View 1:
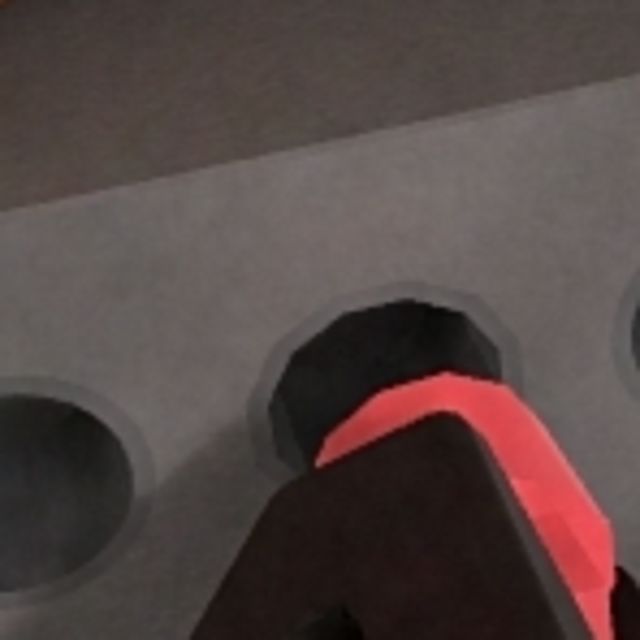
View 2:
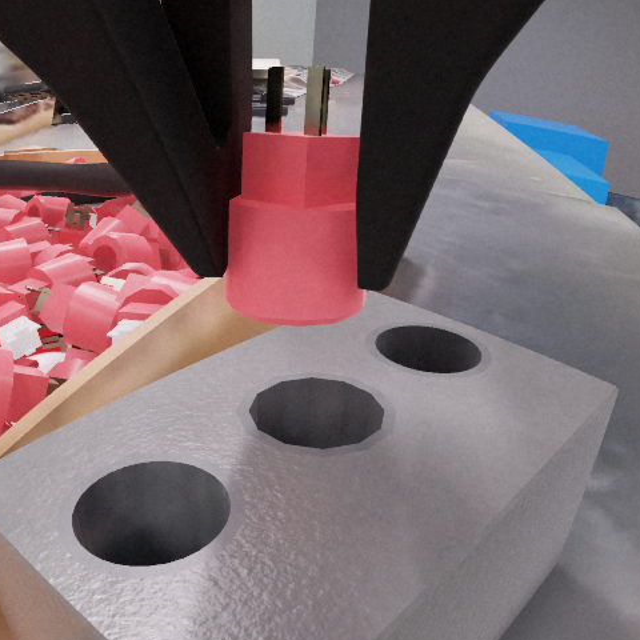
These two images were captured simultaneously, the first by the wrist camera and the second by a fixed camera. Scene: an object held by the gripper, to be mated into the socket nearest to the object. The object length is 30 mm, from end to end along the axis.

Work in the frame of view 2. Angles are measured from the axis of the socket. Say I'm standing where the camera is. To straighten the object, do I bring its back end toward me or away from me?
Toward

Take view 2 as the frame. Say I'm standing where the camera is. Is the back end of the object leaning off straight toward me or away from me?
Away

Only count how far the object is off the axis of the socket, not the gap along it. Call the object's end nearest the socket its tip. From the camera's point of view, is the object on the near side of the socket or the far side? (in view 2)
The far side.

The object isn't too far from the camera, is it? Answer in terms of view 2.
Yes, it is.

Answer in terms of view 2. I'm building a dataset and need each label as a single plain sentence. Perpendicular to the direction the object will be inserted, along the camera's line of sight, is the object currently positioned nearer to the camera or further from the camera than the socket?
It is positioned further from the camera.

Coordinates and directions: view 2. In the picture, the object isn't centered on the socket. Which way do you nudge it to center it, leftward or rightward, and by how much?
Rightward, 3 mm

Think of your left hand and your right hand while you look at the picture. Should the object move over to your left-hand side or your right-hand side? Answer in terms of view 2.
It should move over to the right-hand side.

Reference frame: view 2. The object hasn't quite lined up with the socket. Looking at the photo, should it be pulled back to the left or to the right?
It should be pulled back to the right.
